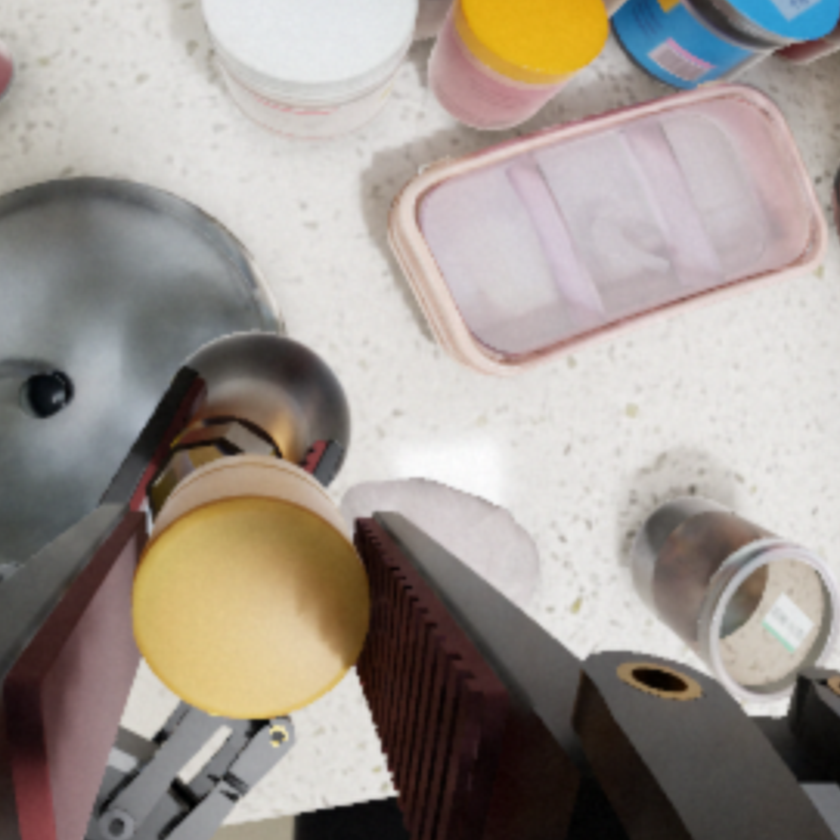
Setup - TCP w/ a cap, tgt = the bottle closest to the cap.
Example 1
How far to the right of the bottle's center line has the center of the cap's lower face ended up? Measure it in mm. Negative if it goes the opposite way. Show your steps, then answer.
Leading end at (249, 545), bottle at (209, 500)
Gap along the axis ≈ 30.2 mm
Pushed straight on, it lands at (260, 508)
Its miss has a component of 50.6 px to the right
Scale that way ≈ 4.72 px/mm
Offset = 50.6 / 4.72 = 10.7 mm
Final answer: 10.7

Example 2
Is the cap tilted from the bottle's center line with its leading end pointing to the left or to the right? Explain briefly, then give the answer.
Leading end at (249, 545)
30 mm back along its center line: (250, 610)
If it were straight, that would be at (233, 601)
The difference has a component of 16.3 px to the right
At about 7.2 px/mm, that's 16.3 / 7.2 = 2.3 mm
Its tail end leans asin(2.3 / 30) = 4° that way, so its leading end points to the left
Final answer: left

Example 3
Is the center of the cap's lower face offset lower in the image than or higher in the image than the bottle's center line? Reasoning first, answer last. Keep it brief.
Leading end at (249, 545), bottle at (209, 500)
Gap along the axis ≈ 30.2 mm
Pushed straight on, it lands at (260, 508)
Its miss has a component of 6.9 px toward the bottom of the picture
Scale that way ≈ 4.58 px/mm
Offset = 6.9 / 4.58 = 1.5 mm
Final answer: lower

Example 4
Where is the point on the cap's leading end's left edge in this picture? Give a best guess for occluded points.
(155, 545)

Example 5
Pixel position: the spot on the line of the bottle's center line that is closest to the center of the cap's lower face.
(188, 535)
